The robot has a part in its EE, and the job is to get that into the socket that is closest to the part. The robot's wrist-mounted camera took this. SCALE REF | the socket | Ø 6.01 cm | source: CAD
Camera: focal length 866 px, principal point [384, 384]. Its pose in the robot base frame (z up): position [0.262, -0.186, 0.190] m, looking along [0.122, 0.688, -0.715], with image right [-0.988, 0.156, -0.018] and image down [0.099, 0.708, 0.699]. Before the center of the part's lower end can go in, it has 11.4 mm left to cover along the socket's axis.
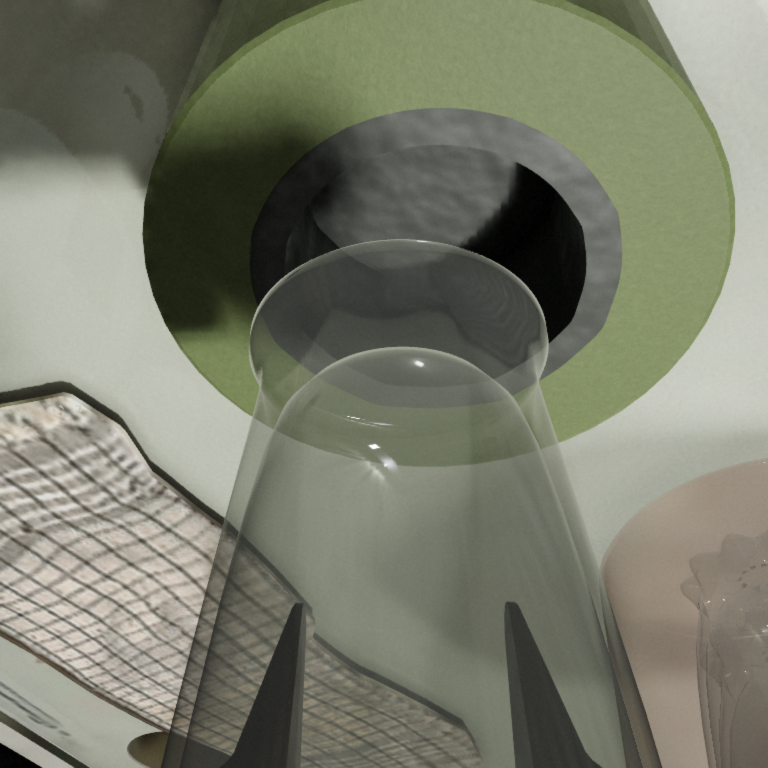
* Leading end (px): [398, 340]
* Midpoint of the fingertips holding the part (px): [405, 611]
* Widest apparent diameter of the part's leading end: 287 px
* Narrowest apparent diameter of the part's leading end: 188 px
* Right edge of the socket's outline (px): [587, 279]
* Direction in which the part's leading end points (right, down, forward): [-0.01, -0.79, 0.61]
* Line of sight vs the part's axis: 49°
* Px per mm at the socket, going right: 5.0
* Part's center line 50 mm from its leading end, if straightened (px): [396, 556]
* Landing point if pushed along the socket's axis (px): [398, 303]

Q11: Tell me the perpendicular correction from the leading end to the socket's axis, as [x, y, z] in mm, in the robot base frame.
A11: [-8.0, -4.5, 0.0]

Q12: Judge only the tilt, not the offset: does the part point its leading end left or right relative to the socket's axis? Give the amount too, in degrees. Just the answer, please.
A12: Left, 1°

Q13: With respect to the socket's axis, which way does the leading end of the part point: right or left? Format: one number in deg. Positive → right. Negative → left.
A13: -1

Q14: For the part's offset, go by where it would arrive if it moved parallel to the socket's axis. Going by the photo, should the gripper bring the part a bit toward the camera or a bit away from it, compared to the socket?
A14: A bit toward the camera, 5.4 mm.

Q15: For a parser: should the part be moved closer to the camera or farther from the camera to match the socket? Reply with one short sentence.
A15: It should be moved closer to the camera.

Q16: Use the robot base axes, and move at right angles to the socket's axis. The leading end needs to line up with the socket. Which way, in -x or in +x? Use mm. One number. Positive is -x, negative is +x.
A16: 8.0

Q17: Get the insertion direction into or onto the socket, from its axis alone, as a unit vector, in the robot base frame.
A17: [0.00, 0.00, -1.00]

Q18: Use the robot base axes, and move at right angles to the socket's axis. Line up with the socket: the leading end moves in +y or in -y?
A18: -y

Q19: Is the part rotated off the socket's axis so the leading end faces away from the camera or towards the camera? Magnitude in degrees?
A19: Towards, 8°

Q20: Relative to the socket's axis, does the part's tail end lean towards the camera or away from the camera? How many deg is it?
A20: Away, 8°
